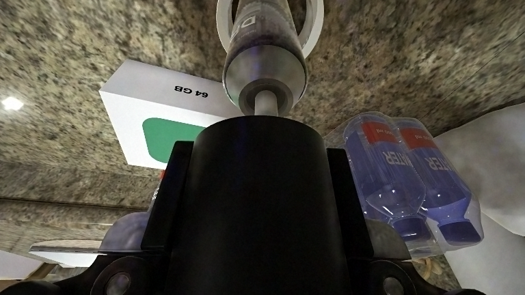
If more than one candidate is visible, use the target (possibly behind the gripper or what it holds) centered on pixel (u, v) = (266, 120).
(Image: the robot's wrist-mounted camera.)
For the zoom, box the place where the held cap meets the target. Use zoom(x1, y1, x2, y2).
zoom(110, 35, 370, 295)
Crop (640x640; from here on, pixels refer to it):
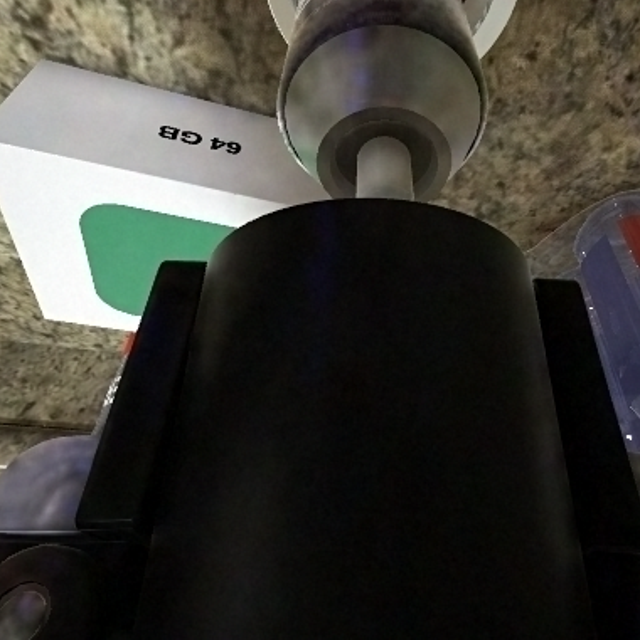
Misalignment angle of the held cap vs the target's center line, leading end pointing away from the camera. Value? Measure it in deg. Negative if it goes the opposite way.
-9.8
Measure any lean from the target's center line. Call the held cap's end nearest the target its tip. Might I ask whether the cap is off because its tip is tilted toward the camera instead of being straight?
Yes
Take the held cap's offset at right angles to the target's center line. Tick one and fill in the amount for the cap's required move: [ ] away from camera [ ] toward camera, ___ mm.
Away from camera, 4 mm
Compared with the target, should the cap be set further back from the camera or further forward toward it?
Further back
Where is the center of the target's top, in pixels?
[385, 210]
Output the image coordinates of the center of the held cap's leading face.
[368, 295]
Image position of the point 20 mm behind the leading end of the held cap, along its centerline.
[367, 418]
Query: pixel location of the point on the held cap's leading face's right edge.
[525, 294]
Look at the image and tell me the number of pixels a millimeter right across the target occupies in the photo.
4.9
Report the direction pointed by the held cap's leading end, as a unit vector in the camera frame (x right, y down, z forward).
[0.00, -0.87, 0.49]
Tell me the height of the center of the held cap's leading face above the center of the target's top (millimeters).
24 mm
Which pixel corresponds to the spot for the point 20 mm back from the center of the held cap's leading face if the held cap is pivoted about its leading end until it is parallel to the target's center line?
[368, 410]
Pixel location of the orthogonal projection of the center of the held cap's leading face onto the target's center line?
[388, 308]
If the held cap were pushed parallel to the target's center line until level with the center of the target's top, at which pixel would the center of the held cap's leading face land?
[368, 196]
